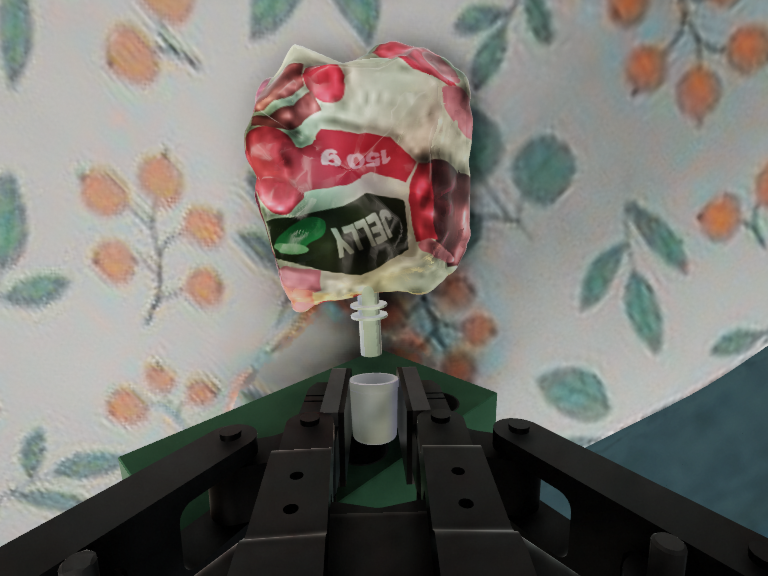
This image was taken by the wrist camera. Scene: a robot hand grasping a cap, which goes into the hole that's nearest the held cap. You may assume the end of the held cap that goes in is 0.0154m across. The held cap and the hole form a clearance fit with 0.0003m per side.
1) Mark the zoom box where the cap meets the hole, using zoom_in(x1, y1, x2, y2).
zoom_in(300, 350, 440, 490)
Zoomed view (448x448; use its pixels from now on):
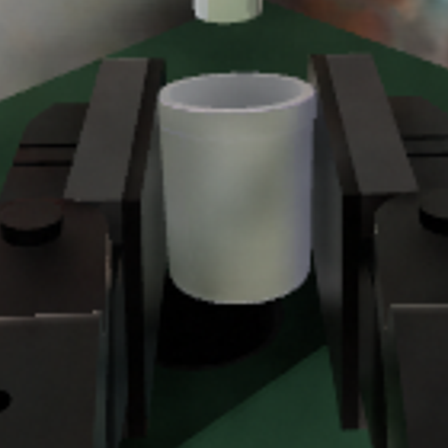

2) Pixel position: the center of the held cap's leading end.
(240, 281)

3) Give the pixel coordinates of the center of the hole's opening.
(199, 315)

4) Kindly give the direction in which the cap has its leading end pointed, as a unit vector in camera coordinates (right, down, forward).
[0.02, 1.00, 0.04]

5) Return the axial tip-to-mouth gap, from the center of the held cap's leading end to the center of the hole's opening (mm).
2.7 mm

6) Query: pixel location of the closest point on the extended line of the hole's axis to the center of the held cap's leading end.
(198, 293)

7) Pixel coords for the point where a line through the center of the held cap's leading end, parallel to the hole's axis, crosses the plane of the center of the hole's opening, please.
(240, 304)

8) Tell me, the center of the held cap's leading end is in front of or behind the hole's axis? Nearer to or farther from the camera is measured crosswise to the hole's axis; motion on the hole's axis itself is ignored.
Behind

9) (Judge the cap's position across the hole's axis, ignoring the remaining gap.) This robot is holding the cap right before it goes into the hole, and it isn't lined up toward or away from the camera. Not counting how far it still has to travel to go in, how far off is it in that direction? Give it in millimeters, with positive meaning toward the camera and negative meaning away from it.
-1.6 mm

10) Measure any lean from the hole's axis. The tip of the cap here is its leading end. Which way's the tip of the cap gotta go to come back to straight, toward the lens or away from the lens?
Away

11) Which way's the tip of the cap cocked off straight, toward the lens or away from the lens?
Toward
